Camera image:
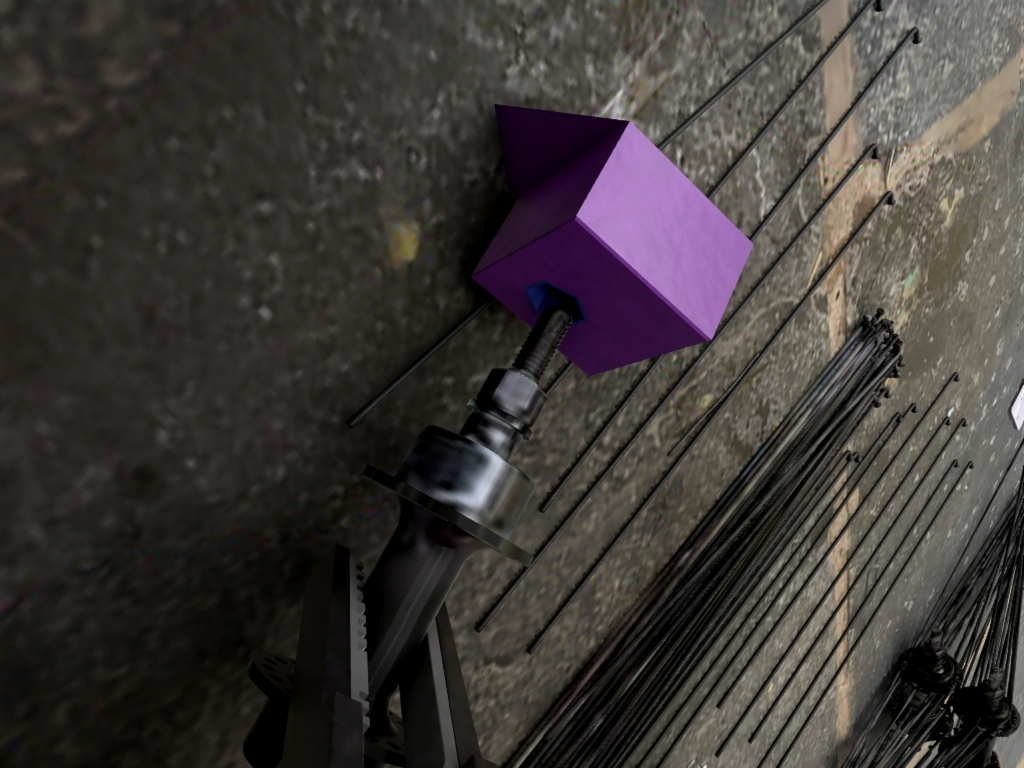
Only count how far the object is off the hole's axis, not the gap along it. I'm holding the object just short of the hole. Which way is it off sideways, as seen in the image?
Right.

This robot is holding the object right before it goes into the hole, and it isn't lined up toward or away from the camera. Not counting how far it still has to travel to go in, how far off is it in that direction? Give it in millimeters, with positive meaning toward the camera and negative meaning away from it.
+1.9 mm

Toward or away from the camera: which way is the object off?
Toward the camera

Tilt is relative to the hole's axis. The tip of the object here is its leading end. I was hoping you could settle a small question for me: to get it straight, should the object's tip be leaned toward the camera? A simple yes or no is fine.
No
